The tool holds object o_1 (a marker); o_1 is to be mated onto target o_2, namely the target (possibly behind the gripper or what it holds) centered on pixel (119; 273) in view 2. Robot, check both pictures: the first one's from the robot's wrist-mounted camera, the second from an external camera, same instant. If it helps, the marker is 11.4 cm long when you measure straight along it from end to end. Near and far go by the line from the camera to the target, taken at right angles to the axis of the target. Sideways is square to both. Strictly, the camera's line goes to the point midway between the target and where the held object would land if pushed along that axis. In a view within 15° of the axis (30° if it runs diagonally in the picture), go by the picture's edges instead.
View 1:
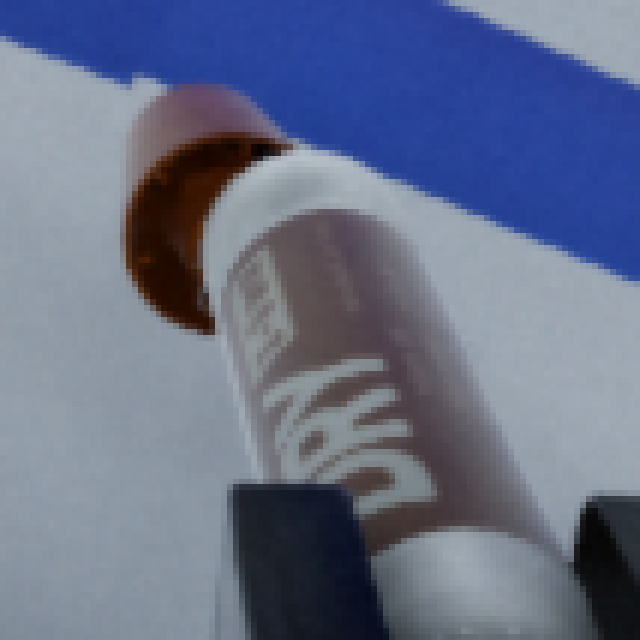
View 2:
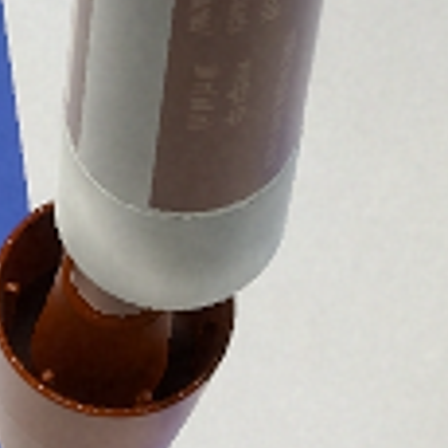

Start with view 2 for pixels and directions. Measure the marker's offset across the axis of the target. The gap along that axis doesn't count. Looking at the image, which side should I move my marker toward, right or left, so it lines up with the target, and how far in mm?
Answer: Left, 2 mm
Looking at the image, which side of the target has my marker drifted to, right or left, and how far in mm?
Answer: Right, 2 mm
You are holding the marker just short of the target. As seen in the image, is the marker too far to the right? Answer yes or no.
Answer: Yes
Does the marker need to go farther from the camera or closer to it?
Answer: Closer to the camera, by 5 mm.
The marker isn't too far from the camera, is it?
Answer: Yes, it is.
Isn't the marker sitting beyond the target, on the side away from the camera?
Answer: Yes
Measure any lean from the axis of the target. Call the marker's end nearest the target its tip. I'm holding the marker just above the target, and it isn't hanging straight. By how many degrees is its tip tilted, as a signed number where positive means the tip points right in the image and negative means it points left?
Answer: 3°
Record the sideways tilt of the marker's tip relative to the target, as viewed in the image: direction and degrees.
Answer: Right, 3°
